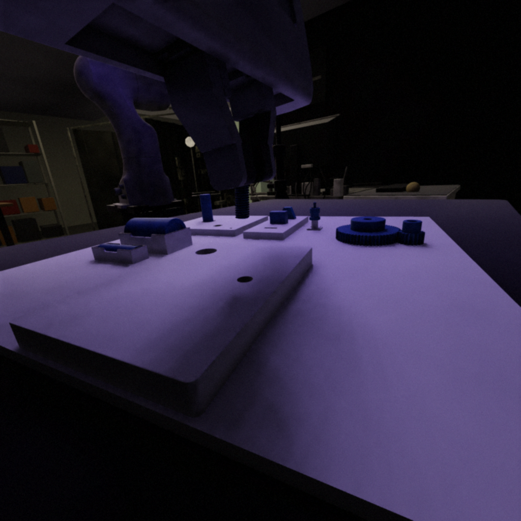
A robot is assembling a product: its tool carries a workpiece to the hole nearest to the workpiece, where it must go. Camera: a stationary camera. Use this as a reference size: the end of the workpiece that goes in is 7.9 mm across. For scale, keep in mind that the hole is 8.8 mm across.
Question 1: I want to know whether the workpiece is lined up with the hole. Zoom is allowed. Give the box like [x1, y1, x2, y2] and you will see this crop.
[190, 180, 320, 310]
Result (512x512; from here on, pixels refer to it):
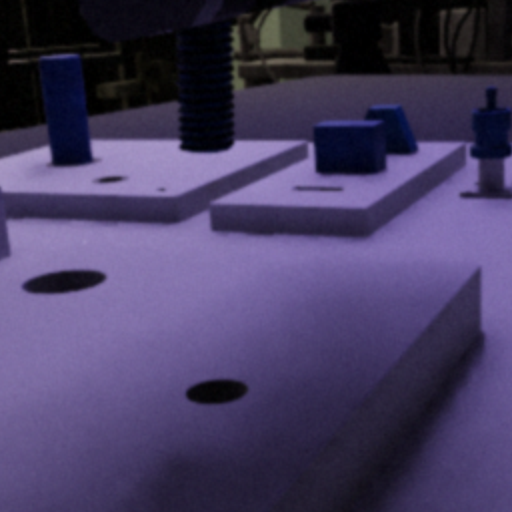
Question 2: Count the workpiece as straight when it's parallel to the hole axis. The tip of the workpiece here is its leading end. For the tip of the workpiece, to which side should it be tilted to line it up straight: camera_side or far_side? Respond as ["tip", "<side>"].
["tip", "camera_side"]
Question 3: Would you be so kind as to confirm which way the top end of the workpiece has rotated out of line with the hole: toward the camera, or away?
Toward
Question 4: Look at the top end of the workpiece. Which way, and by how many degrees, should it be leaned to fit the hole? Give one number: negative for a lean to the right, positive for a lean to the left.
+3.7°
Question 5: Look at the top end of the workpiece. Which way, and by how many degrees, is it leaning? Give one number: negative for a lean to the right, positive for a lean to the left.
-3.7°
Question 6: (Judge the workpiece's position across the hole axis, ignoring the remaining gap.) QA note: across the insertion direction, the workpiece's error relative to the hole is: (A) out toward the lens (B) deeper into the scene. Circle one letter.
B
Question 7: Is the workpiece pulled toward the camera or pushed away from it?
pushed
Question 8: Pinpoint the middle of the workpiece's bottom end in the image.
(206, 147)
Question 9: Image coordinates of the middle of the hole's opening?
(216, 390)
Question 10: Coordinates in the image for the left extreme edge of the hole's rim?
(186, 393)
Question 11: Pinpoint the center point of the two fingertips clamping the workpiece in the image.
(230, 26)
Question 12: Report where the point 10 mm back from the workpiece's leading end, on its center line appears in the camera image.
(205, 75)
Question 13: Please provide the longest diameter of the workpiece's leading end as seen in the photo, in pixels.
56 px
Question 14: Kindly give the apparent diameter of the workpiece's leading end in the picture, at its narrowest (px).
12 px
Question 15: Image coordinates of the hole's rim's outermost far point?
(216, 379)
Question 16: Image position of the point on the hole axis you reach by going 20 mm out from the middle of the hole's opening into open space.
(205, 257)
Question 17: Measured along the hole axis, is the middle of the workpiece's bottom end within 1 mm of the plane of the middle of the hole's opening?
No
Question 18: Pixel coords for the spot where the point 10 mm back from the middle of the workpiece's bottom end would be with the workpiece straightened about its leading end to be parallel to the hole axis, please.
(200, 75)
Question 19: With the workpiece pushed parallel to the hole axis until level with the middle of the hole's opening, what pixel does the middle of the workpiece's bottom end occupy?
(225, 372)
